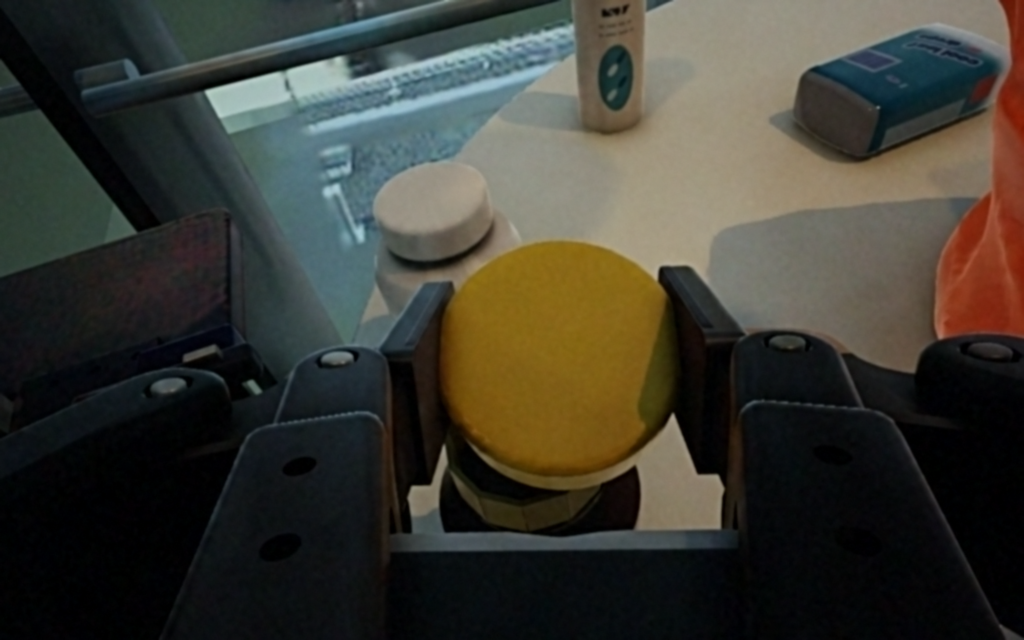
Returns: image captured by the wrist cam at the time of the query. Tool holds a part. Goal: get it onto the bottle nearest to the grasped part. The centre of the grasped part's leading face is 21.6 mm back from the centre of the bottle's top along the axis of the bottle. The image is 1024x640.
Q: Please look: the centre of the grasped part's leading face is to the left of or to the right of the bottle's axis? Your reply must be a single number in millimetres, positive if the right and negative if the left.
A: +9.4
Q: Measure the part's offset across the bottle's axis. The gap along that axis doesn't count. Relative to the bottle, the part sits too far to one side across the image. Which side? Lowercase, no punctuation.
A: right
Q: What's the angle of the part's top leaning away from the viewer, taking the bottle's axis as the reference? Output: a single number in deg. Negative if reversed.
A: -18
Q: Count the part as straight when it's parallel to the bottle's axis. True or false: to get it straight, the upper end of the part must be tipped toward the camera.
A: False
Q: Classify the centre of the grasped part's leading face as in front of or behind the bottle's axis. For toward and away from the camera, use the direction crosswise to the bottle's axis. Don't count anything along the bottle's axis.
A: In front
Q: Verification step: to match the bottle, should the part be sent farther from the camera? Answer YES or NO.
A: YES
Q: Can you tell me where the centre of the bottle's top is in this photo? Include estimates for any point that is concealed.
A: [522, 427]
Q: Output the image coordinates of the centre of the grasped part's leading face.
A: [559, 377]
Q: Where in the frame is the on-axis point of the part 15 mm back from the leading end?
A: [558, 347]
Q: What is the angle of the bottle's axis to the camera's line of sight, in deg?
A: 32°
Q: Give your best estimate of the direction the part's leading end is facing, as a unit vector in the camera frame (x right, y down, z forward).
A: [0.09, 0.41, 0.91]
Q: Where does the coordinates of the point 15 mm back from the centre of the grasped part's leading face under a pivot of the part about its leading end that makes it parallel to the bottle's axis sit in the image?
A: [552, 325]
